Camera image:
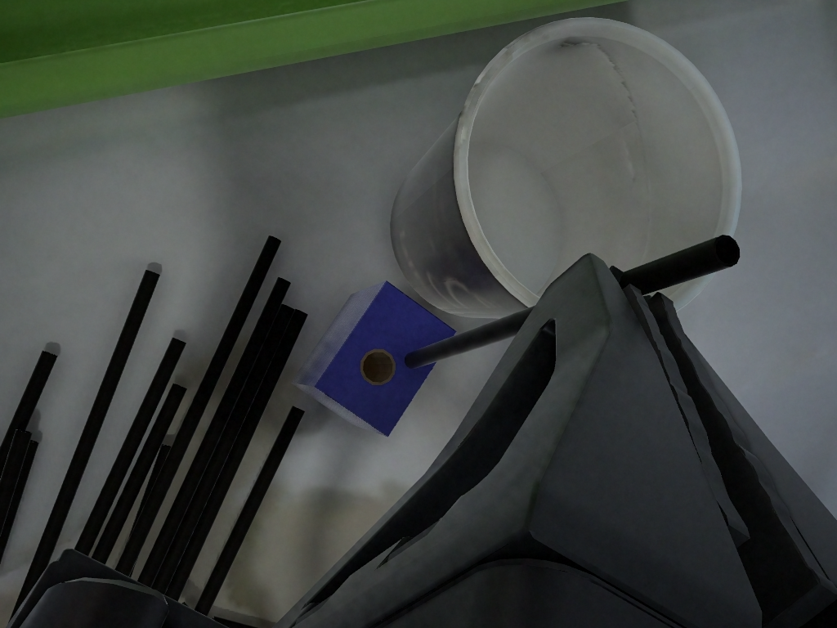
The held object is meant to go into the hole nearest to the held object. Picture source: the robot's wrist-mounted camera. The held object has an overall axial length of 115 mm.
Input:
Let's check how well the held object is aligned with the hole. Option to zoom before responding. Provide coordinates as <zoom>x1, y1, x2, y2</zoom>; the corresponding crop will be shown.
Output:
<zoom>330, 290, 480, 440</zoom>
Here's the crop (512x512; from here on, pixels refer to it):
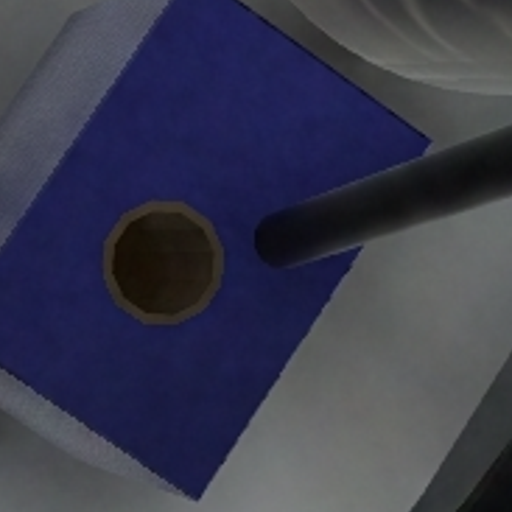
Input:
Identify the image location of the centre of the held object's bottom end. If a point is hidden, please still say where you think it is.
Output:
[281, 240]
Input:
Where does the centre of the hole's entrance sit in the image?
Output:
[163, 262]
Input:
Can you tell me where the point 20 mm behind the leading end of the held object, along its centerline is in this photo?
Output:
[385, 204]
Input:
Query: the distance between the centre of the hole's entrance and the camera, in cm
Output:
21.6 cm
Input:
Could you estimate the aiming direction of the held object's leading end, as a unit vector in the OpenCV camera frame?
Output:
[-0.36, 0.17, 0.92]
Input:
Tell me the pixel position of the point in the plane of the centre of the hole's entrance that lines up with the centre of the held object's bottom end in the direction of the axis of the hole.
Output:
[272, 240]
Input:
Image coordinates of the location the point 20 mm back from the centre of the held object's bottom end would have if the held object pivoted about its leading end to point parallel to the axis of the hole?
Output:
[360, 239]
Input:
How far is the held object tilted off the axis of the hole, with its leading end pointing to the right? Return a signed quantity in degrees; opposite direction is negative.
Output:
-5
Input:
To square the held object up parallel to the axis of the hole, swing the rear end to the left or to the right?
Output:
Left
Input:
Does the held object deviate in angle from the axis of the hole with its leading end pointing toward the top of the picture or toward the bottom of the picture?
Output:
Down
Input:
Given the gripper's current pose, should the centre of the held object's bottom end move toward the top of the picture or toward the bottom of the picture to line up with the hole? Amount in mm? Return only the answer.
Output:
1.6 mm down
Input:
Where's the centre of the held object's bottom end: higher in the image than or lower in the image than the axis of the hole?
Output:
Higher
